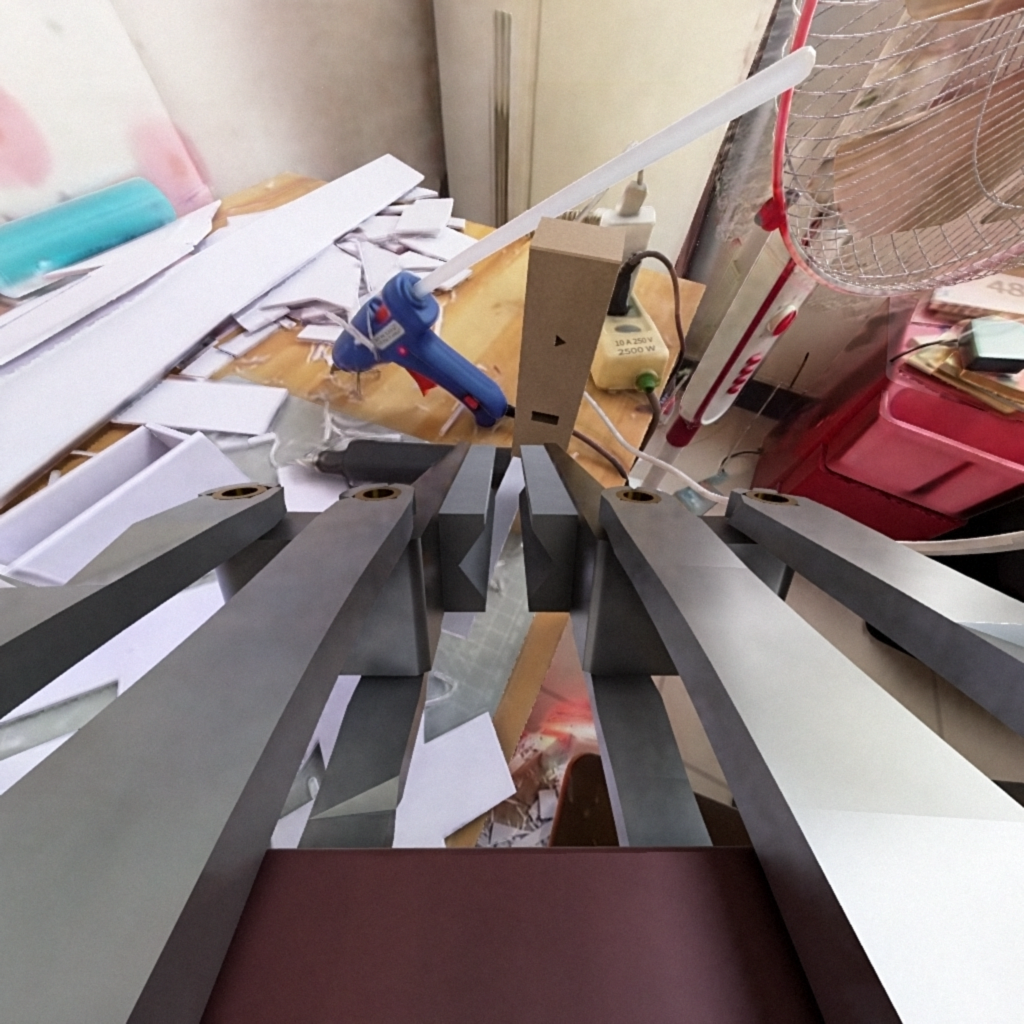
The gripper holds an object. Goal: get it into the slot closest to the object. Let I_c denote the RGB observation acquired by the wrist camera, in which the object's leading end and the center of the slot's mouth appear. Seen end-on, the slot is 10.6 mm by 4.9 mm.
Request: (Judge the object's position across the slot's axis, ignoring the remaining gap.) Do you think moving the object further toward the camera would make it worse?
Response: No

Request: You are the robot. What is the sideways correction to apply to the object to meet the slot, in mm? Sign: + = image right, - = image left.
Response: +3.5 mm

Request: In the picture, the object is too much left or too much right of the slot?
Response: Too much left

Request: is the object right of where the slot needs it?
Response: no

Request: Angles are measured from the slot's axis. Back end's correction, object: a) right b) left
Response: a

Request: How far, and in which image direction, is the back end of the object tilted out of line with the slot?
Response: 5.8° to the left

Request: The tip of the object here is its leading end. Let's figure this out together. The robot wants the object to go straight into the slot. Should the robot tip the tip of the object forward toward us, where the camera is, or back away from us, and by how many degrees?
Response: Forward toward us, 3.9 degrees.

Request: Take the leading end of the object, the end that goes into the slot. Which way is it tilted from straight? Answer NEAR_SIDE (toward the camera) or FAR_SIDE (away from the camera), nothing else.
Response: FAR_SIDE
